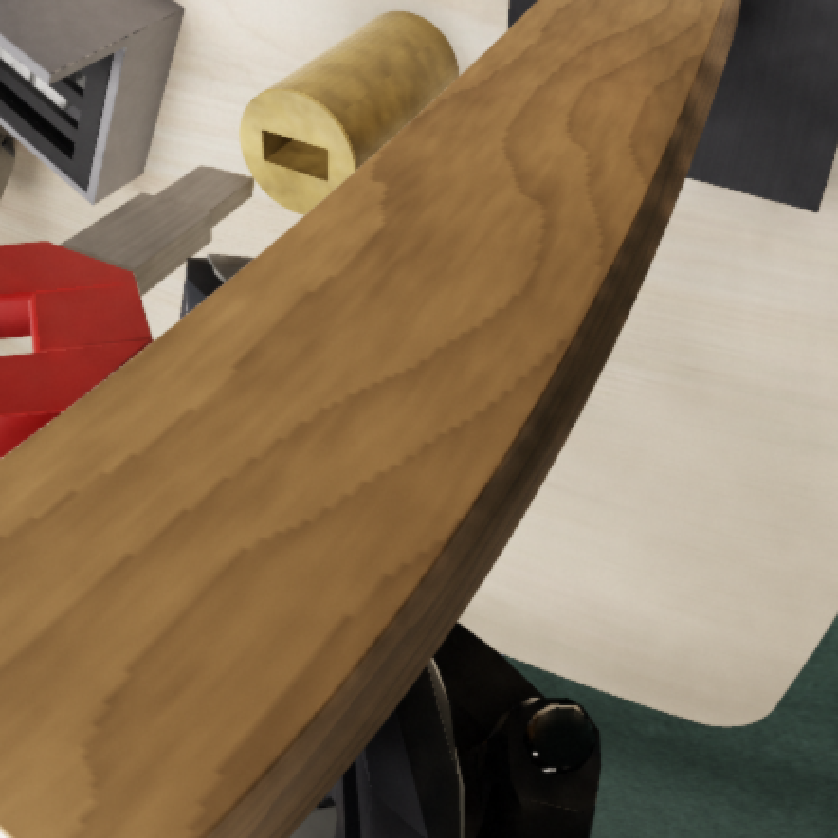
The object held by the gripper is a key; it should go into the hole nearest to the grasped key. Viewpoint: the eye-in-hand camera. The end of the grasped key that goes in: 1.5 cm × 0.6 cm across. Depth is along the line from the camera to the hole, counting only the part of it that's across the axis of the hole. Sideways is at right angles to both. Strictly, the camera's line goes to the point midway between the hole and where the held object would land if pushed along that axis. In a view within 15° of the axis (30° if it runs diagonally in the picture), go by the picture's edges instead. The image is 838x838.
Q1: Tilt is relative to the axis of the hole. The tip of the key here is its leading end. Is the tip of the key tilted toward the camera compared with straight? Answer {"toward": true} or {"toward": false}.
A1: {"toward": false}

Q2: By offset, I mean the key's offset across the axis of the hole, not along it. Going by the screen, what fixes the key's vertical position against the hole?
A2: Bring it lower

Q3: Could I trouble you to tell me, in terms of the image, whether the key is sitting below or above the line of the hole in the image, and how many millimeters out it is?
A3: Above, 4.2 mm
